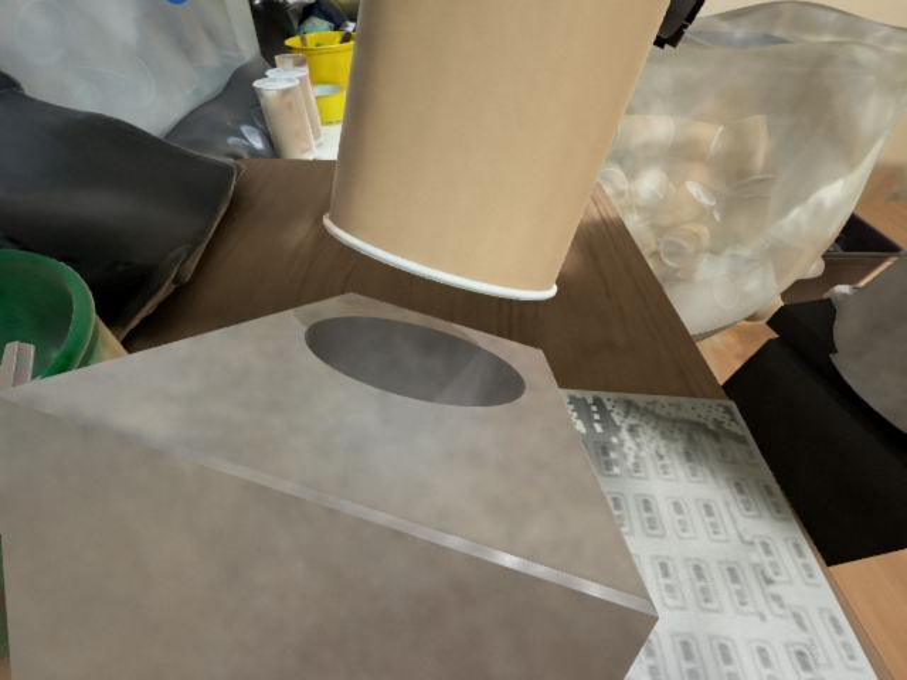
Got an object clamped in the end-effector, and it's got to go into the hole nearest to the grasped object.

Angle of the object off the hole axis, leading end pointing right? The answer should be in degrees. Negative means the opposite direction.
-2
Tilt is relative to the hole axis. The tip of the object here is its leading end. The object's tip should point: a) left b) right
b
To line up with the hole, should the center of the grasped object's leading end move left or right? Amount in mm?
0.8 mm right
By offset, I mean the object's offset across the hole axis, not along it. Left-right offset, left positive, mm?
0.8 mm
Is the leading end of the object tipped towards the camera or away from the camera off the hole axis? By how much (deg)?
7° away
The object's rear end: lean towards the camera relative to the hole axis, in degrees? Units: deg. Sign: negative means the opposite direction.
7
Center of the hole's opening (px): [420, 352]
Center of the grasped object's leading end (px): [443, 255]
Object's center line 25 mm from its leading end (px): [471, 162]
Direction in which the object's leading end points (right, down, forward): [-0.30, 0.88, 0.38]
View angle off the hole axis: 71°
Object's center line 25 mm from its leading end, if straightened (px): [468, 163]
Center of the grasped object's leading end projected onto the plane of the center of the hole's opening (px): [418, 352]
